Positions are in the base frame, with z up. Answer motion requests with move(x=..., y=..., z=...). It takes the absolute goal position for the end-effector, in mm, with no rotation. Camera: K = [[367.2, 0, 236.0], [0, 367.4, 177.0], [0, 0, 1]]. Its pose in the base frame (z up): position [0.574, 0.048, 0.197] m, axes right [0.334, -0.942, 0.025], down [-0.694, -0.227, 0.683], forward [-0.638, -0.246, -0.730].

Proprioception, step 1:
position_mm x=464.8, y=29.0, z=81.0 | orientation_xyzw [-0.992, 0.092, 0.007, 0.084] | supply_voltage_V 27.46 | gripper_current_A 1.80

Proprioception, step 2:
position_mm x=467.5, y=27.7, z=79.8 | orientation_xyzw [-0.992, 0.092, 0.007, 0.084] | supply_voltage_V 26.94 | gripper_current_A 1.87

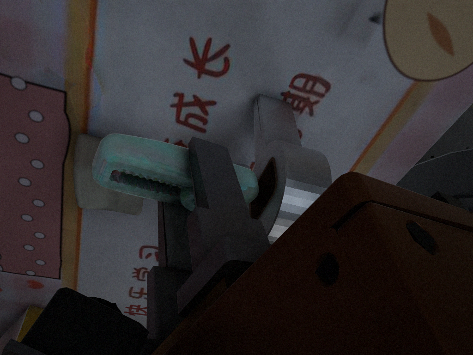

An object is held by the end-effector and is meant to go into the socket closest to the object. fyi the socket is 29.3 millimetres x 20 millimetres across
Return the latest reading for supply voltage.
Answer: 26.94 V
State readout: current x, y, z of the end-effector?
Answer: x=467.5, y=27.7, z=79.8
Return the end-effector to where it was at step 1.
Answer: move(x=464.8, y=29.0, z=81.0)
